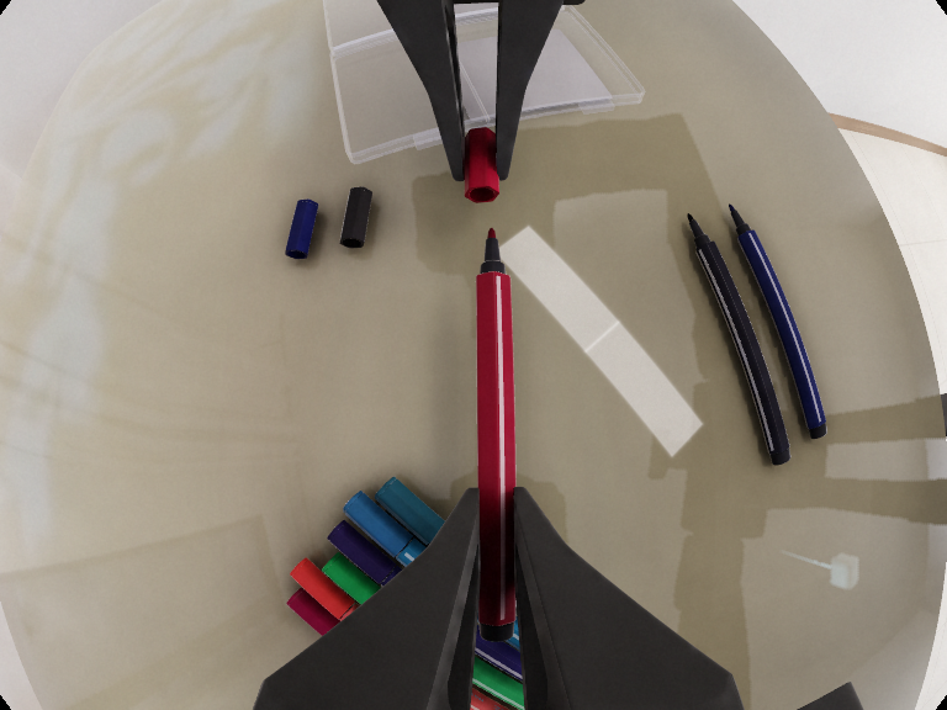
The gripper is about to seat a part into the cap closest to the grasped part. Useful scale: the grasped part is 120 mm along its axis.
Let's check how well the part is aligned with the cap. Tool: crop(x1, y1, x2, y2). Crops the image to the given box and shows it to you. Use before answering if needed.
crop(380, 130, 590, 340)
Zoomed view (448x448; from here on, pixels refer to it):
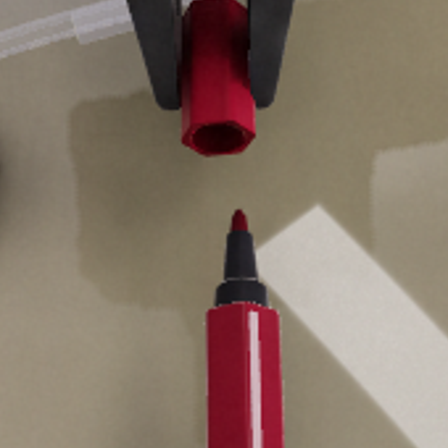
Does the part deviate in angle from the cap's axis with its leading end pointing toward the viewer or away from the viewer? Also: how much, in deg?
Away, 3°
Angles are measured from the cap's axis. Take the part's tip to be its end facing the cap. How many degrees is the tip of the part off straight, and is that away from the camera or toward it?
3°, away from the camera
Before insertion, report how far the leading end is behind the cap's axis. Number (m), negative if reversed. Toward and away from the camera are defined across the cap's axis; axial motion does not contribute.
-0.002
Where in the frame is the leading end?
(238, 208)
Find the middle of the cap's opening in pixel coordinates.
(218, 139)
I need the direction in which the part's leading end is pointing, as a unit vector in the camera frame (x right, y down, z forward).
[-0.01, -0.97, 0.23]
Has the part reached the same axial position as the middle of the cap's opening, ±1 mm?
No
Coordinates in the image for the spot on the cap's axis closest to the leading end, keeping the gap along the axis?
(219, 215)
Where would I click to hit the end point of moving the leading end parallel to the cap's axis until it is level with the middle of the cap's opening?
(236, 131)
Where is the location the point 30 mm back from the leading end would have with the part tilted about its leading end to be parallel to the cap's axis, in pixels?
(242, 407)
